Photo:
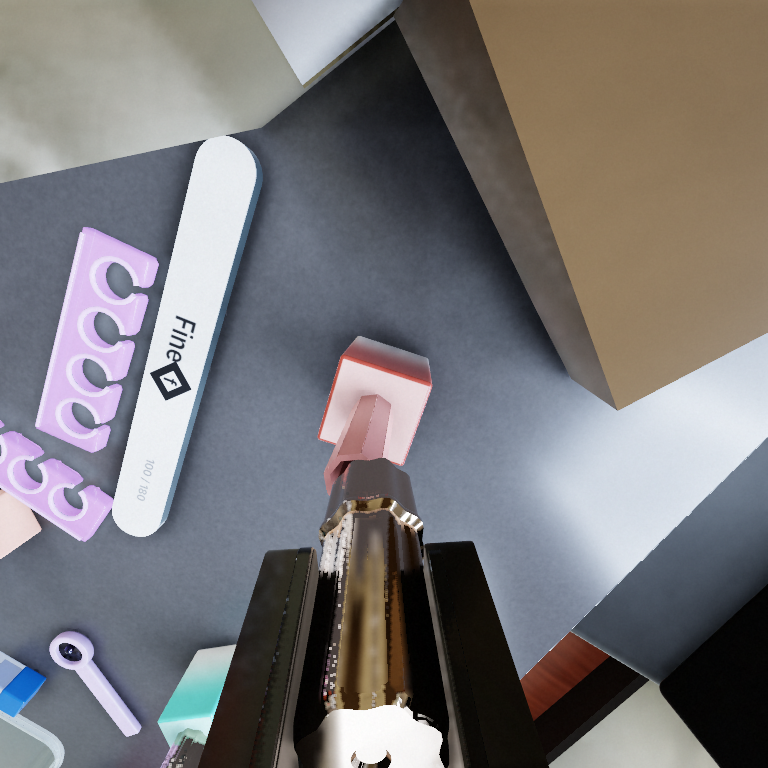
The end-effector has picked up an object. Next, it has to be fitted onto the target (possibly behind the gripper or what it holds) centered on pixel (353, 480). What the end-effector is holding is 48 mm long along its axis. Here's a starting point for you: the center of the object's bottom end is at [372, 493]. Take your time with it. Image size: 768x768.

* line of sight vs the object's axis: 31.5°
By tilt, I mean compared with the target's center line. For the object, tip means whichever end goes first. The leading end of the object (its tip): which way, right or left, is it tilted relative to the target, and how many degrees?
Left, 5.5°
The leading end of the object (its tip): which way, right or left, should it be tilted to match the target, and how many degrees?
Right, 5.5°
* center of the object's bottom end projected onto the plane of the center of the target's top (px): [374, 482]
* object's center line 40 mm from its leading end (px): [371, 682]
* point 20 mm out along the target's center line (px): [337, 537]
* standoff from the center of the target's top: 4.5 mm
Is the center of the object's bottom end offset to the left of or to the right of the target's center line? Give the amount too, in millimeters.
right, 4.6 mm
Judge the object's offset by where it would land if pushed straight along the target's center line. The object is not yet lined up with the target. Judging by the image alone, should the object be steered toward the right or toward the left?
Toward the left
